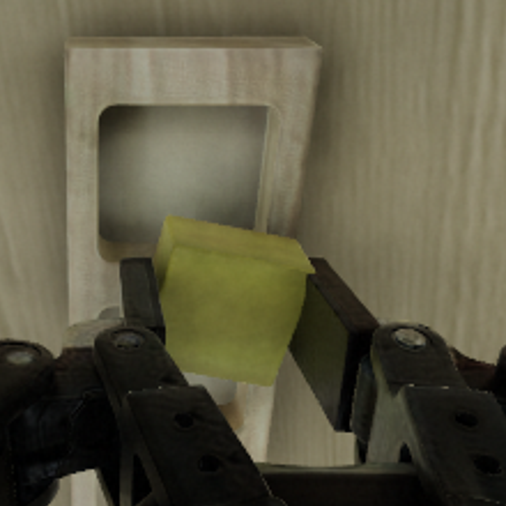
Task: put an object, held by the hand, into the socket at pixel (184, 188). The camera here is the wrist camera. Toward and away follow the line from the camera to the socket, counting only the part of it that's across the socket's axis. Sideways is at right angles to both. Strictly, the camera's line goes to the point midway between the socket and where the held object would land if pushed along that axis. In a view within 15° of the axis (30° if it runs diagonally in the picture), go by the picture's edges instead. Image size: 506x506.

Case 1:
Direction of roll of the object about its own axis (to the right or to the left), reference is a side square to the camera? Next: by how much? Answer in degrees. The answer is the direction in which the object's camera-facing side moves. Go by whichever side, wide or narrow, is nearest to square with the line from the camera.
32° right
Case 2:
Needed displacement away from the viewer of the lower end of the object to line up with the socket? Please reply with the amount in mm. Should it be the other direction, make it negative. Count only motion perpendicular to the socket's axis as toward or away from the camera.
-24
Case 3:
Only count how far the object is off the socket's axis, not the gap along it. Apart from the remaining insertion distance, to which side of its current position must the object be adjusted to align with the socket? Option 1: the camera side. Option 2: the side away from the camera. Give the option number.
1
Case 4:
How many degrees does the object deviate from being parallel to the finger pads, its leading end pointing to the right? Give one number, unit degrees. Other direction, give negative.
0
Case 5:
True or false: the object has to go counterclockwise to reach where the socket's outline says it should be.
True.
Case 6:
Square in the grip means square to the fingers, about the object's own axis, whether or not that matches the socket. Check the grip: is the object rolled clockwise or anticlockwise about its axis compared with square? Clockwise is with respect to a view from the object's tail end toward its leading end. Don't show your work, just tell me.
Clockwise
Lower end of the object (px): [213, 282]
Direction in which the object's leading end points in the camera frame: [0.03, -0.44, 0.90]
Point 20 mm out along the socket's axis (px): [195, 223]
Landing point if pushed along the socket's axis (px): [211, 277]
